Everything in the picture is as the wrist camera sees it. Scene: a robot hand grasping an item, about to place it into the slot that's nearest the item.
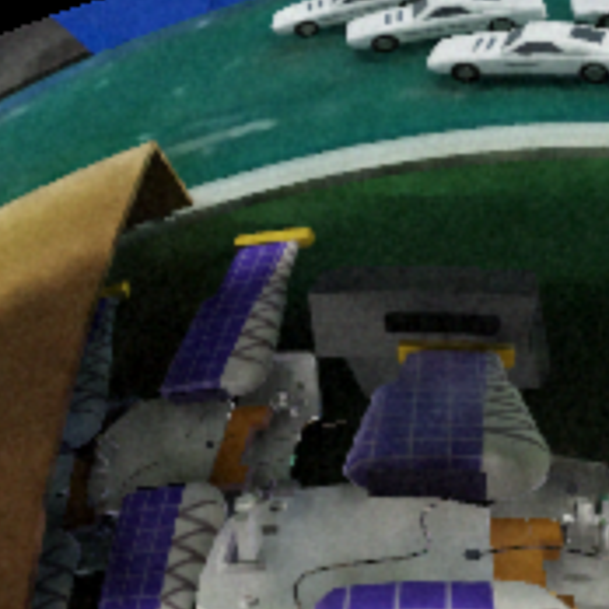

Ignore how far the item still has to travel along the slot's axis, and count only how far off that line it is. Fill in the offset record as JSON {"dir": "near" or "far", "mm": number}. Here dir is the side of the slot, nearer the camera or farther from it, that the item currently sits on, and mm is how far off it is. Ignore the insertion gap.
{"dir": "far", "mm": 5}

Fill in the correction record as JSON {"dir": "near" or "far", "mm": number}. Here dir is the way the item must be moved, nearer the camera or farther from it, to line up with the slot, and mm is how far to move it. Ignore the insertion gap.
{"dir": "near", "mm": 5}

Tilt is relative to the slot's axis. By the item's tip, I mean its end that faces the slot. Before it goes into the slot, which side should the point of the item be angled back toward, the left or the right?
It should be angled back toward the right.

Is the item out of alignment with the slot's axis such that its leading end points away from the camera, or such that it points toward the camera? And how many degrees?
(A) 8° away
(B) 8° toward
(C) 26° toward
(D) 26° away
A

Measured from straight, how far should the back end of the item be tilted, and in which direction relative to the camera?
8°, away from the camera

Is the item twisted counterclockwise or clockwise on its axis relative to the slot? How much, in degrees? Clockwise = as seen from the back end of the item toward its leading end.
Clockwise, 2°

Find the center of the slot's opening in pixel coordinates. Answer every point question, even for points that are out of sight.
[441, 323]

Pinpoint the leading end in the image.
[455, 348]

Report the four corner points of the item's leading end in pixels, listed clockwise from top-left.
[398, 337], [514, 342], [512, 361], [398, 356]

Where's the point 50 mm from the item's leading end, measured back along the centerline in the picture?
[456, 391]

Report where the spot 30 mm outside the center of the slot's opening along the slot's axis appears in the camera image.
[435, 353]

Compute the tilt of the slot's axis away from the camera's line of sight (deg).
23°

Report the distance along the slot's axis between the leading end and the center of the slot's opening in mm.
Hard to tell at this size: probably 0 to 28 mm. A closer look would help.

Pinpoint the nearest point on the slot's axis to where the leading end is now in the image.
[439, 334]

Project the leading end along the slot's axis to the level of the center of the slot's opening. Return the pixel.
[458, 336]
